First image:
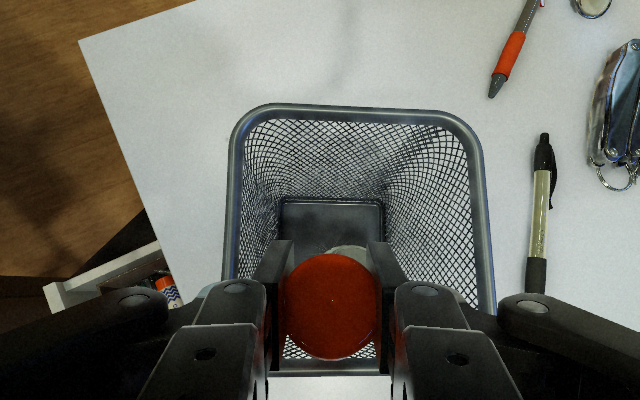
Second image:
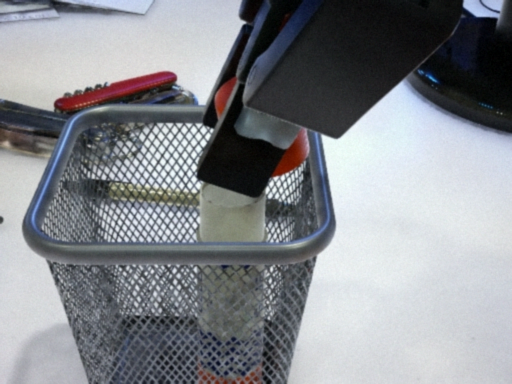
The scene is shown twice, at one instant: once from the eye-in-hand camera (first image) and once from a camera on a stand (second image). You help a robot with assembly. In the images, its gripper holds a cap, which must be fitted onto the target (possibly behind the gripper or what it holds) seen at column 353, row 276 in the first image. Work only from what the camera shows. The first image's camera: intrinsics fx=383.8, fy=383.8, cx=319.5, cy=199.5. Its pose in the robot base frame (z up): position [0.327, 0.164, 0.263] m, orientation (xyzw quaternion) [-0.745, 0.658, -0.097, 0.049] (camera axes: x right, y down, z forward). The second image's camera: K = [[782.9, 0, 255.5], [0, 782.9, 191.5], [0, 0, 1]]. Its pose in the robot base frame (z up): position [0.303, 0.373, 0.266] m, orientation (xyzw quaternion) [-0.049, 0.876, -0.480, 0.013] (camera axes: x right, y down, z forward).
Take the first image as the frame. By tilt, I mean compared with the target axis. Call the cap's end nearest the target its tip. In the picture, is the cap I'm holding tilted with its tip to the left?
No

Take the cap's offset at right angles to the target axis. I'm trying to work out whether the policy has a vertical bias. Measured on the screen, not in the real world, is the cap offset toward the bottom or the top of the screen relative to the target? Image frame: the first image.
Bottom

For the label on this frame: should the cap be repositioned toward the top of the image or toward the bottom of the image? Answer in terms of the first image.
Top

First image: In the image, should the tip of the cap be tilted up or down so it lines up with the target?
up

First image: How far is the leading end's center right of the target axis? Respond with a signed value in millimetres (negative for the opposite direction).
-10.8

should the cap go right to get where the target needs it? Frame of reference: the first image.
yes
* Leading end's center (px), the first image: [330, 314]
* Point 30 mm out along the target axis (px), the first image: [369, 276]
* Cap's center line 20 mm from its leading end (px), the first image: [330, 305]
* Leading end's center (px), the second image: [268, 153]
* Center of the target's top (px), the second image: [232, 189]
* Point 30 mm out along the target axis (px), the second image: [233, 113]
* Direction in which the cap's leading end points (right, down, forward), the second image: [0.17, 0.77, 0.61]
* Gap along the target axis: 20.9 mm
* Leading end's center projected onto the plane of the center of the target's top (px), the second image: [266, 206]
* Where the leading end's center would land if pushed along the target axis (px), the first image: [324, 309]

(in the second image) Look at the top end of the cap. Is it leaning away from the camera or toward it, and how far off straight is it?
Toward the camera, 6 degrees

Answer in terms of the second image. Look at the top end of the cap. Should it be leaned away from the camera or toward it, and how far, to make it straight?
Away from the camera, 6 degrees
